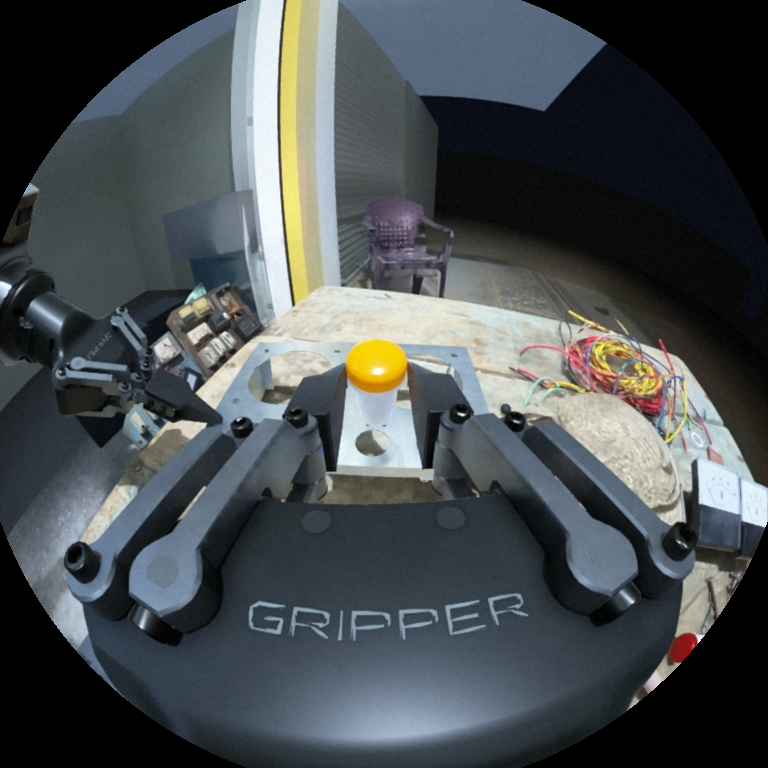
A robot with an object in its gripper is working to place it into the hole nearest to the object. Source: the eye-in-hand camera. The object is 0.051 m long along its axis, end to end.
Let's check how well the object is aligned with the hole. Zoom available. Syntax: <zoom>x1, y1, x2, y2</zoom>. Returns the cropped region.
<zoom>300, 310, 460, 470</zoom>
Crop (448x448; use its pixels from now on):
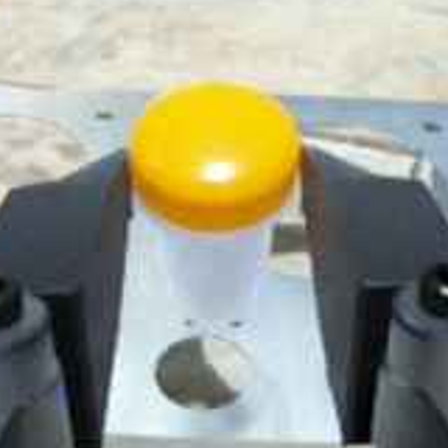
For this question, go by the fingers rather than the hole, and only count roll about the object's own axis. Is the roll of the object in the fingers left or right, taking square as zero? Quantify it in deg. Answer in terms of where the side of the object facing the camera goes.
left, 3 deg
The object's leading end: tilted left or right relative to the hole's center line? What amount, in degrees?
0 deg
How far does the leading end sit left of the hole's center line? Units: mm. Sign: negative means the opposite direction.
-2.6
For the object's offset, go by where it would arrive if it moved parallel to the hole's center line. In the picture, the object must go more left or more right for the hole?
More left
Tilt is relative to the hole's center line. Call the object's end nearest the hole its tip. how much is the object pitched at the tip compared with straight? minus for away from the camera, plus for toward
-9°
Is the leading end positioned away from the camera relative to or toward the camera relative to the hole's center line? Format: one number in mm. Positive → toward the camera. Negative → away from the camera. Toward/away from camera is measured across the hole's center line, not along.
-0.4
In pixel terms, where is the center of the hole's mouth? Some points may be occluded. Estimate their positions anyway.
(202, 371)
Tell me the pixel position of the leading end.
(213, 307)
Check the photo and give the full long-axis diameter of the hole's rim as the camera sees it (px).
97 px
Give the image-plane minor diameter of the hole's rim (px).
76 px
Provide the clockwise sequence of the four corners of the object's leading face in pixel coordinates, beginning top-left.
(181, 283), (247, 285), (247, 332), (177, 330)
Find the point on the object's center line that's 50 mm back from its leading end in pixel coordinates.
(214, 126)
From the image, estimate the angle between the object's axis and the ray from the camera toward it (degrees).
34 deg
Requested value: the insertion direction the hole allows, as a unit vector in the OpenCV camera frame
[-0.02, 0.77, 0.64]
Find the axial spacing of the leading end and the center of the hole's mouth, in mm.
20.2 mm
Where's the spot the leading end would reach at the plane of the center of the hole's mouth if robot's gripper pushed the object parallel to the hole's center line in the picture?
(213, 369)
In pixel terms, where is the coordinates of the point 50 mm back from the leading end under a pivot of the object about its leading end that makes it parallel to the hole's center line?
(212, 94)
